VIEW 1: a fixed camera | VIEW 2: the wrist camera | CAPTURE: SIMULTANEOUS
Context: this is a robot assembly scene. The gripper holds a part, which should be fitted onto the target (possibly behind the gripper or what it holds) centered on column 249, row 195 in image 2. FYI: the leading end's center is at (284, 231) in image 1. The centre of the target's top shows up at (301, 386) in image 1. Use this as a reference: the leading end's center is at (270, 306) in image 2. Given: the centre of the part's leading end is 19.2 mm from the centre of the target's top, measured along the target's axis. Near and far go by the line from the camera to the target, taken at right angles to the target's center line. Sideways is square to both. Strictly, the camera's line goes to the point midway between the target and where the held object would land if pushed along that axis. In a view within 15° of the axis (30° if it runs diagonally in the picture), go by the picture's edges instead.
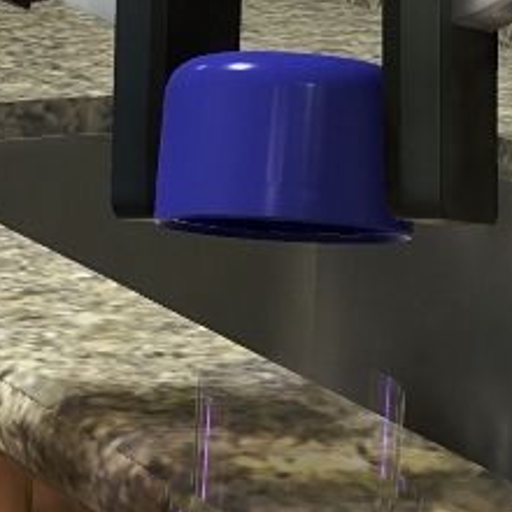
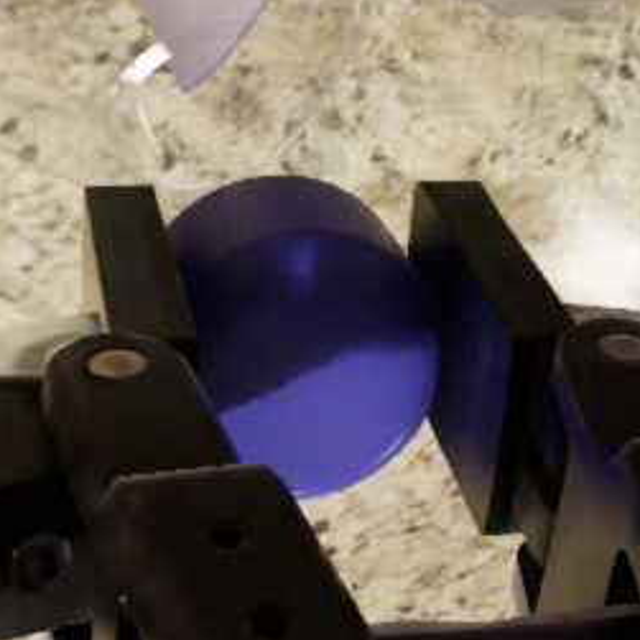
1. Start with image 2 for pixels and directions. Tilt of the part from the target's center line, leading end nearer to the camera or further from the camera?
further
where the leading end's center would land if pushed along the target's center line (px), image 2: (225, 205)
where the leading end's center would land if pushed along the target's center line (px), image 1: (275, 384)

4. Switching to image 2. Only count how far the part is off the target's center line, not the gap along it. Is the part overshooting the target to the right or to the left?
left

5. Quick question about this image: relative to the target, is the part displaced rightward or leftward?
It's displaced leftward.
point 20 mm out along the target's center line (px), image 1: (310, 227)
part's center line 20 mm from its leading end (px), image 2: (306, 385)
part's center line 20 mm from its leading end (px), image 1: (293, 67)
